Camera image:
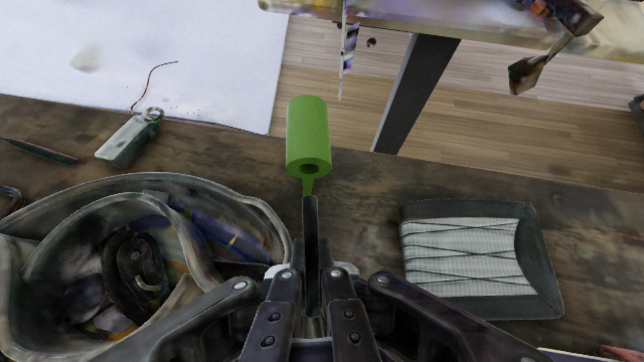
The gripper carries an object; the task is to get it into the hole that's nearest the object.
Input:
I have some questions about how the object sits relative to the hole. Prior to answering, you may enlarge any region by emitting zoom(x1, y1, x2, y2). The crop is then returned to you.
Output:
zoom(240, 120, 380, 260)
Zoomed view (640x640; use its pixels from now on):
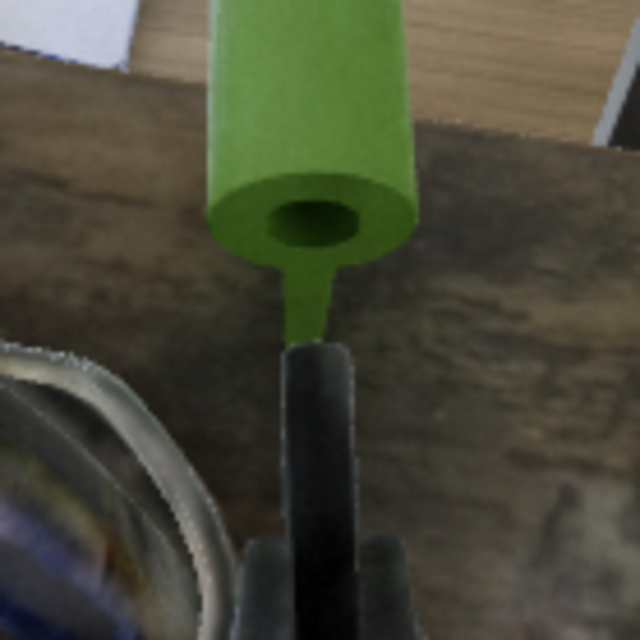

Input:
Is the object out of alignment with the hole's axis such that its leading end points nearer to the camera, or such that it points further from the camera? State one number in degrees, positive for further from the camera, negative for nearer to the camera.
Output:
-10

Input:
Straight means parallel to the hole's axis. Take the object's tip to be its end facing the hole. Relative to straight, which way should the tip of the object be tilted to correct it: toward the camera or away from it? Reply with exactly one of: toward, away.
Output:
away

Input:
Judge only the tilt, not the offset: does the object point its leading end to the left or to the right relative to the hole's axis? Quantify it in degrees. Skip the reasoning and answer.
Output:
0 degrees

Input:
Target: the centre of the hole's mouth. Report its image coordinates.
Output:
(313, 225)

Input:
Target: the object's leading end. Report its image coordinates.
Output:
(316, 346)

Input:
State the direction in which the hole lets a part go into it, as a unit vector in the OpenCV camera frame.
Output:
[-0.05, -0.90, 0.43]

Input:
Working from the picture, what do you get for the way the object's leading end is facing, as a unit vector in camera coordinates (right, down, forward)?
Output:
[-0.04, -0.97, 0.26]

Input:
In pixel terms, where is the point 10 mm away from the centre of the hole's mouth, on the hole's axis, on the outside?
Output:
(314, 285)

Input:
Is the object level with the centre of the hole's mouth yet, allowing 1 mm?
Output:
no

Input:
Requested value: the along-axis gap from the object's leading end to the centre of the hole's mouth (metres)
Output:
0.0186 m

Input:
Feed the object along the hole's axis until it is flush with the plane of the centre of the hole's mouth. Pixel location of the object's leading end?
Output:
(313, 233)

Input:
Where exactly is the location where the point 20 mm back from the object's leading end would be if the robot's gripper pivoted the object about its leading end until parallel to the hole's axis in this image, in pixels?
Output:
(319, 482)

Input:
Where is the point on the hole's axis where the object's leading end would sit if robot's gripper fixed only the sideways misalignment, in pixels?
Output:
(315, 339)
